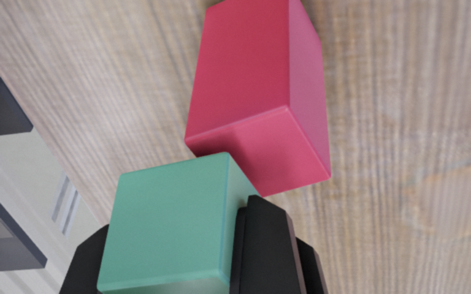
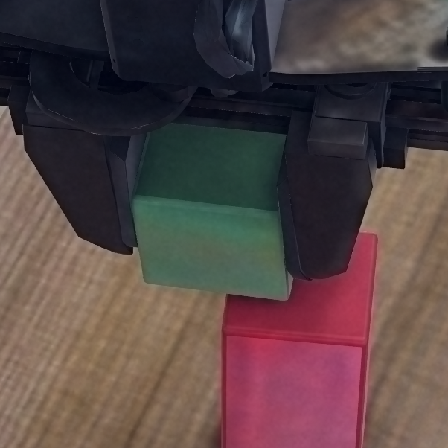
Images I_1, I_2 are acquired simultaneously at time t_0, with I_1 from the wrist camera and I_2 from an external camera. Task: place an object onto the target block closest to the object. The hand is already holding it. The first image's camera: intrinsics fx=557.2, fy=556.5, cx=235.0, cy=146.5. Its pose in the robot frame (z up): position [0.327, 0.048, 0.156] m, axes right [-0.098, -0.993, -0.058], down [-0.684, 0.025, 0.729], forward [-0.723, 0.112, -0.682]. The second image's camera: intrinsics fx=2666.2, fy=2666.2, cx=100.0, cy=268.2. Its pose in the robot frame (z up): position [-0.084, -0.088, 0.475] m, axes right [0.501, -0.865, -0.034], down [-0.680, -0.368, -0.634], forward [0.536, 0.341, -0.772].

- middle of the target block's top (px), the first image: (259, 162)
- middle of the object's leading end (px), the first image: (199, 191)
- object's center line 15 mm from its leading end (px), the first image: (193, 246)
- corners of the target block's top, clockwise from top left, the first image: (181, 142), (288, 106), (333, 180), (235, 207)
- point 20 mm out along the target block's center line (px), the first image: (256, 226)
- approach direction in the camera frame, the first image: [0.06, -0.73, 0.68]
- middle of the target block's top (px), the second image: (300, 279)
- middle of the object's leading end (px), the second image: (229, 233)
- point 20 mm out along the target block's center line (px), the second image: (303, 214)
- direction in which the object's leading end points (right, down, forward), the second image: [0.10, 0.55, 0.83]
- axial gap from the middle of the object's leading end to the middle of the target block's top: 7.8 mm
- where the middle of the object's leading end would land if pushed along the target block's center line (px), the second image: (229, 258)
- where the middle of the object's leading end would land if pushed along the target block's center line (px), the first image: (202, 168)
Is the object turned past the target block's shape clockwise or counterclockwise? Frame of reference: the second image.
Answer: clockwise
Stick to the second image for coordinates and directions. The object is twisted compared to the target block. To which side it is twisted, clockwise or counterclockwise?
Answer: Clockwise
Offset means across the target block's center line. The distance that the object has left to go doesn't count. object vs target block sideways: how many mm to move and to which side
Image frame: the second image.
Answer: 14.5 mm, right
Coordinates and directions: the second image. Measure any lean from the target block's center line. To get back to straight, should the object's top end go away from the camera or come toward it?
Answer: Away
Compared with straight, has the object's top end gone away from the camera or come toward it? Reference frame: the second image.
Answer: Toward
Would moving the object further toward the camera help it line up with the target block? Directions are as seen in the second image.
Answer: Yes
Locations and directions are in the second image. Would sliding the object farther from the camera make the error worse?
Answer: Yes
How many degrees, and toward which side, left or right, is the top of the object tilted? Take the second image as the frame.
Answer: 4 degrees, left
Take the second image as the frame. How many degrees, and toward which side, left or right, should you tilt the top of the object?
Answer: 4 degrees, right
